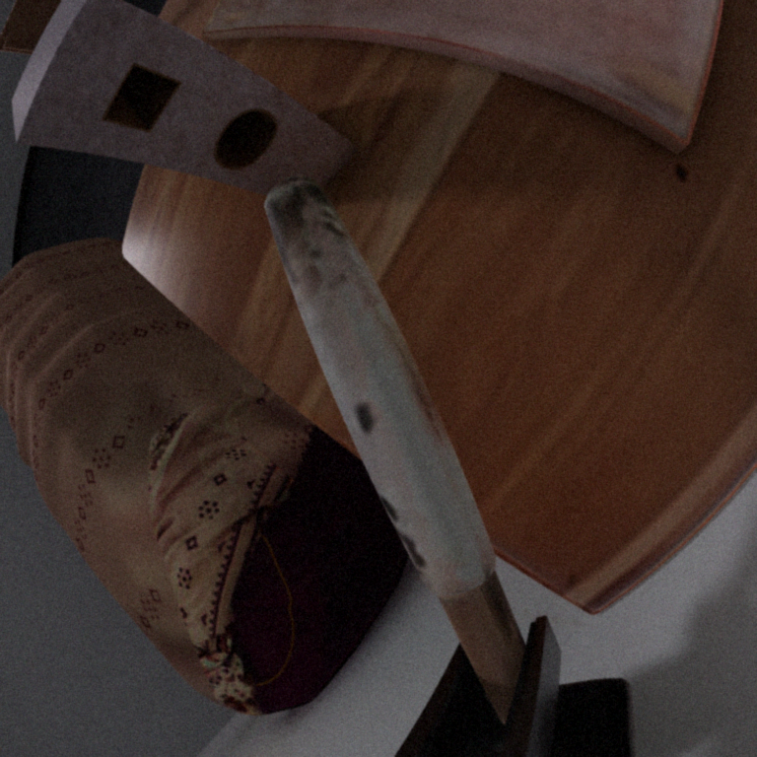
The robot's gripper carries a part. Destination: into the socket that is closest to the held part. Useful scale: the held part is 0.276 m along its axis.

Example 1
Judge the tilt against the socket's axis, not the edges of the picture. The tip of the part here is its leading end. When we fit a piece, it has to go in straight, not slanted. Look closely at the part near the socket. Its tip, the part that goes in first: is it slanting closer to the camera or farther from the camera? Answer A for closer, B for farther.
B
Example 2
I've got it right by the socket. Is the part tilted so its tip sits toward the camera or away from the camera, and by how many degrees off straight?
Tip away from the camera, 7°
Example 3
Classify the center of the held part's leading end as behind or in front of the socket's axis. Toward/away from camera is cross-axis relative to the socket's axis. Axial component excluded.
Behind
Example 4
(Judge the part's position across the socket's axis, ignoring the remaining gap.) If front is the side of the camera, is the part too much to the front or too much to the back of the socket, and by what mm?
Too much to the back, 9.7 mm.
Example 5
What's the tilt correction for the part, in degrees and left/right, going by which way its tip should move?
15° left
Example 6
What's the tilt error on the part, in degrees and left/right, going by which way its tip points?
15° right
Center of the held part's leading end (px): (291, 192)
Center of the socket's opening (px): (246, 140)
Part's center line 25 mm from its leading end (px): (313, 241)
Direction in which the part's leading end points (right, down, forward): [-0.41, -0.90, 0.14]
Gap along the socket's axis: 29.6 mm
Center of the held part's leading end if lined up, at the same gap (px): (286, 177)
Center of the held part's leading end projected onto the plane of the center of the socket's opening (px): (252, 155)
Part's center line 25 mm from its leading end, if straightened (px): (331, 232)
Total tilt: 17°
